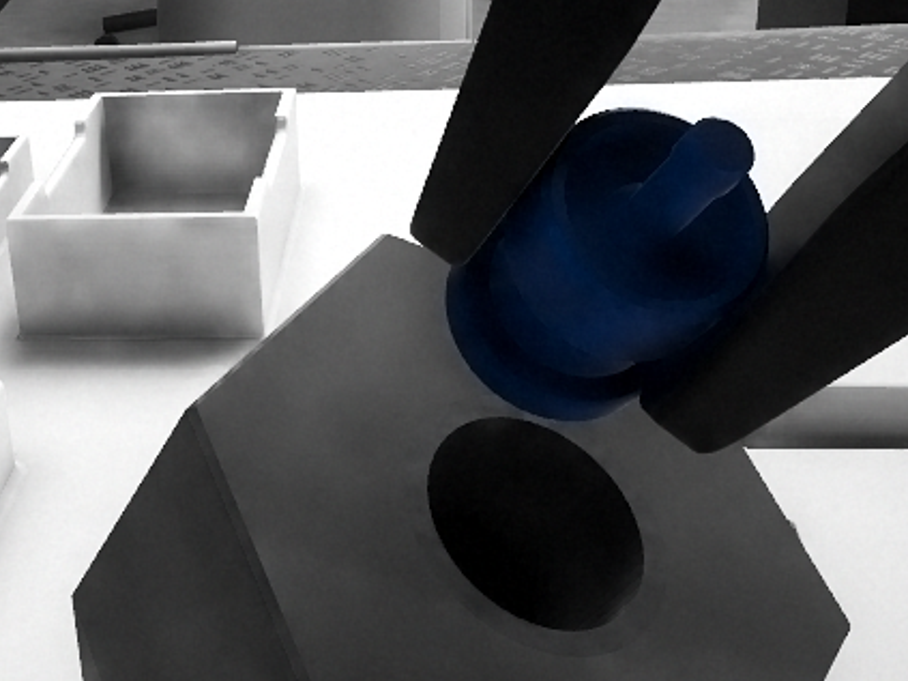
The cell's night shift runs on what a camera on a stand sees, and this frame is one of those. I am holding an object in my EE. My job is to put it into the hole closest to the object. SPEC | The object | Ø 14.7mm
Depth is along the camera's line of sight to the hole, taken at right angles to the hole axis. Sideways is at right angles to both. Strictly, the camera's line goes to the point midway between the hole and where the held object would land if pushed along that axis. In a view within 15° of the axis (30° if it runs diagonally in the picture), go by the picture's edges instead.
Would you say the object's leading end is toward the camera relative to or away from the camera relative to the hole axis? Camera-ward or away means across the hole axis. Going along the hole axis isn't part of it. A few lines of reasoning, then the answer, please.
Leading end at (551, 316), hole at (537, 519)
Gap along the axis ≈ 7.1 mm
Pushed straight in, it lands at (498, 377)
Its miss has a component of 78.0 px away from the camera
Scale that way ≈ 10.68 px/mm
Offset = 78.0 / 10.68 = 7.3 mm
=> Away
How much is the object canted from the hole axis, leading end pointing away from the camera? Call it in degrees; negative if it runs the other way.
17
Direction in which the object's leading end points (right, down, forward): [-0.18, 0.37, 0.91]
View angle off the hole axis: 44°
